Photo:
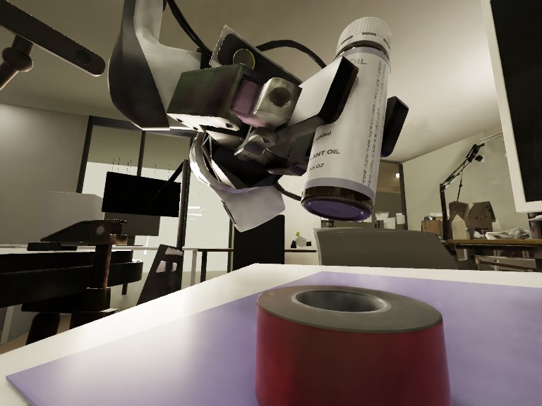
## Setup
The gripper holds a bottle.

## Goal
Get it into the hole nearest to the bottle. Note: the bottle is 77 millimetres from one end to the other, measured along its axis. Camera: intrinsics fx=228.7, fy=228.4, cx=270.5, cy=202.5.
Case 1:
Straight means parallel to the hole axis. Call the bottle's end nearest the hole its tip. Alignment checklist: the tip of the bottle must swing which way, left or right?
right
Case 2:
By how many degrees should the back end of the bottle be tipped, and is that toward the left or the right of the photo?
11°, toward the left.
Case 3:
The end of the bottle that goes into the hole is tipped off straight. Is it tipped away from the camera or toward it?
toward
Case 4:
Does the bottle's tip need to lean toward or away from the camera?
It needs to lean away from the camera.
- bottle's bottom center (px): (334, 211)
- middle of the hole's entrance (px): (337, 299)
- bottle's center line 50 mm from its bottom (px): (355, 92)
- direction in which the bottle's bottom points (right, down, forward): [-0.24, 0.93, -0.28]
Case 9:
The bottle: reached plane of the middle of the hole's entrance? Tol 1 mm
no
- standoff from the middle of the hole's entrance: 27.7 mm
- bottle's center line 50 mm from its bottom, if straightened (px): (329, 77)
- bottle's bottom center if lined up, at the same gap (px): (334, 212)
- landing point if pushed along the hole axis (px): (337, 299)
